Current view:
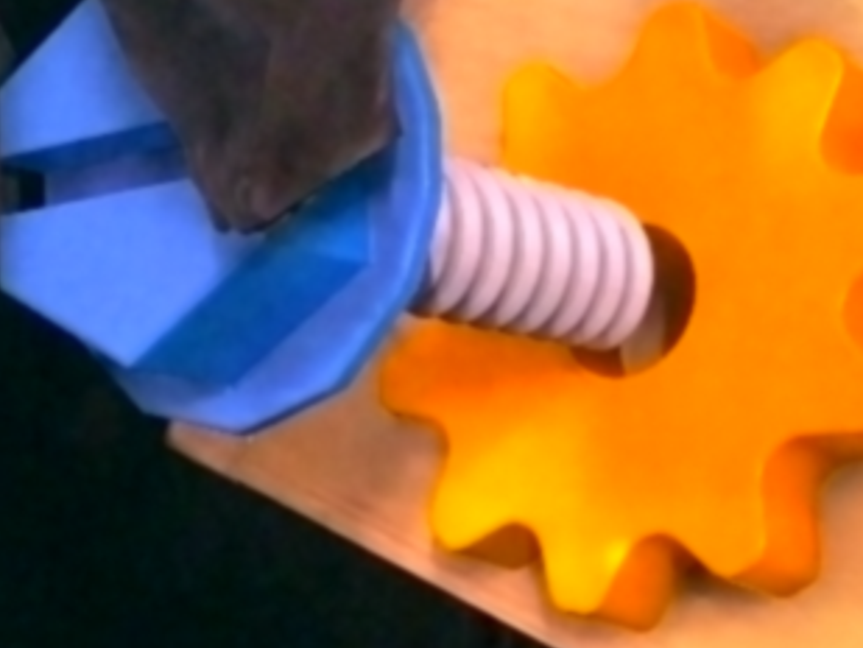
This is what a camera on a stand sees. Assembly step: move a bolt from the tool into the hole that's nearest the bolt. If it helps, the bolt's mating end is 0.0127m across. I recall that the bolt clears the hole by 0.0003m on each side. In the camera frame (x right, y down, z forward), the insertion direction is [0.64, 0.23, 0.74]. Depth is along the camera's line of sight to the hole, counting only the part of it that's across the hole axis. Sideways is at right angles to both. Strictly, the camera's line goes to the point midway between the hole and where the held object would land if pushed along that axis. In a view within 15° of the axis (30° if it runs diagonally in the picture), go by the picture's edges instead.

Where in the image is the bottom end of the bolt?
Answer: (607, 284)

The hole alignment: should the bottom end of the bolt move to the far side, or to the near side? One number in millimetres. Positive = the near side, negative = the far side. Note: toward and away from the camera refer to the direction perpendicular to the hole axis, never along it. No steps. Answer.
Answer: -0.3

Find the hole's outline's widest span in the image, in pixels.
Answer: 160 px

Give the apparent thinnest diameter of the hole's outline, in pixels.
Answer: 125 px

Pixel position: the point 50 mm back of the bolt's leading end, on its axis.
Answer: (215, 192)

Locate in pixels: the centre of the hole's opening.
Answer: (626, 301)

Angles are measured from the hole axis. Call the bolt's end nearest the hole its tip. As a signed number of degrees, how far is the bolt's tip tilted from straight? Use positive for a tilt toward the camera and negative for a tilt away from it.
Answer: -6°

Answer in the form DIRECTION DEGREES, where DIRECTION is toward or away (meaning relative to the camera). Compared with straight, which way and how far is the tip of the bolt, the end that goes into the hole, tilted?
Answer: away 6

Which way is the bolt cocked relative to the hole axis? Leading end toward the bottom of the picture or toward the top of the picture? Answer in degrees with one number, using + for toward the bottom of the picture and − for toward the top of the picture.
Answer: -7

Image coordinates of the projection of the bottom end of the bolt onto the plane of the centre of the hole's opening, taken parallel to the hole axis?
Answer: (632, 296)

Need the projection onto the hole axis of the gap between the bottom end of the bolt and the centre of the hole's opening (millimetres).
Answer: 3.7 mm

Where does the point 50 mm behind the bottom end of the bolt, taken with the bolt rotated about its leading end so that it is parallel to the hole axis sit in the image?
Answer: (202, 85)

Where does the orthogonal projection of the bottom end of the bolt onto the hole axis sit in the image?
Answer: (602, 289)
